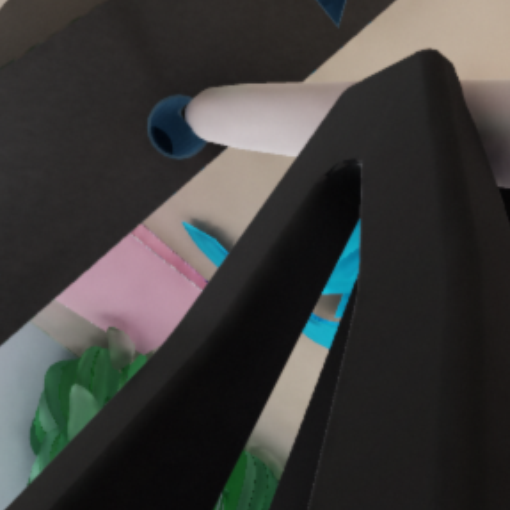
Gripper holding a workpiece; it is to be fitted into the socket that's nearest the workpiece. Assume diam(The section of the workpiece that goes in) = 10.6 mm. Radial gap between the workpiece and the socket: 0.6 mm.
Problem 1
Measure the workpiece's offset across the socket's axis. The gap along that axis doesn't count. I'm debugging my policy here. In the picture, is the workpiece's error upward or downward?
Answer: Upward
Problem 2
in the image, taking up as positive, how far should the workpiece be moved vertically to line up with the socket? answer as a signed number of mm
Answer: -2.5 mm
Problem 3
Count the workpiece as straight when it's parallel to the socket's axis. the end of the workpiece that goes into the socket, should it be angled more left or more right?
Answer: right
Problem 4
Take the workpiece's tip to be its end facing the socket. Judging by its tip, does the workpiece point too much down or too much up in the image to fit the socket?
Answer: up
